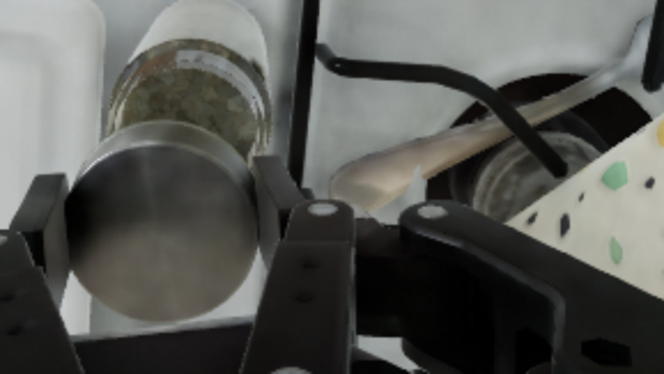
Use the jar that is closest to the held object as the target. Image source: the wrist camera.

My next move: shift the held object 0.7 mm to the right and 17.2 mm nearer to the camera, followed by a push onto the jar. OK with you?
Yes. It's already straight, so go ahead.
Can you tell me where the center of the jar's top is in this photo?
[186, 138]
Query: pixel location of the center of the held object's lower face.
[166, 208]
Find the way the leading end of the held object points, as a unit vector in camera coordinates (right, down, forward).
[0.02, -0.20, 0.98]
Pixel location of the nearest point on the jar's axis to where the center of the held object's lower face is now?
[184, 143]
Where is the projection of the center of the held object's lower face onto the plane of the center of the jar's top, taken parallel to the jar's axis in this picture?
[168, 201]
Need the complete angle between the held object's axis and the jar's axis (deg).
1°
